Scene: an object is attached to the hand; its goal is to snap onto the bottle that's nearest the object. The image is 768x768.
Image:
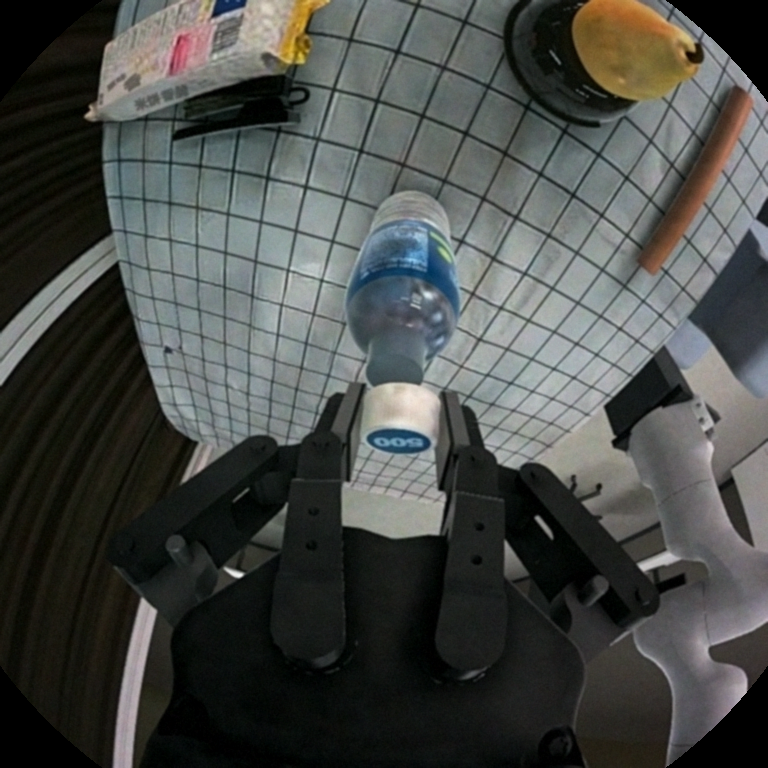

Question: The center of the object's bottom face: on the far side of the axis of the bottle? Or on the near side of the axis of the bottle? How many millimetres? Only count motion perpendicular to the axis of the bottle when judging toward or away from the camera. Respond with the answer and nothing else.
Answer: 2.2 mm to the far side

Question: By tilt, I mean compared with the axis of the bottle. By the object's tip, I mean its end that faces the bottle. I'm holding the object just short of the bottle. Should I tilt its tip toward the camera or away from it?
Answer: Away from the camera.

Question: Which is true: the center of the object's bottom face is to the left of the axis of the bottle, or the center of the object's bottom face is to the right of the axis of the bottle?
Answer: right

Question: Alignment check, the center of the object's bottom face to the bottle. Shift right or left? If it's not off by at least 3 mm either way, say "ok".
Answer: left

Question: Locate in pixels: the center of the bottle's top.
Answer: (394, 375)

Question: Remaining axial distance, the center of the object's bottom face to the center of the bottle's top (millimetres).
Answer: 13.3 mm

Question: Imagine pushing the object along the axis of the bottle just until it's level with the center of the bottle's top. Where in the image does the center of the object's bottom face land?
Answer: (404, 380)
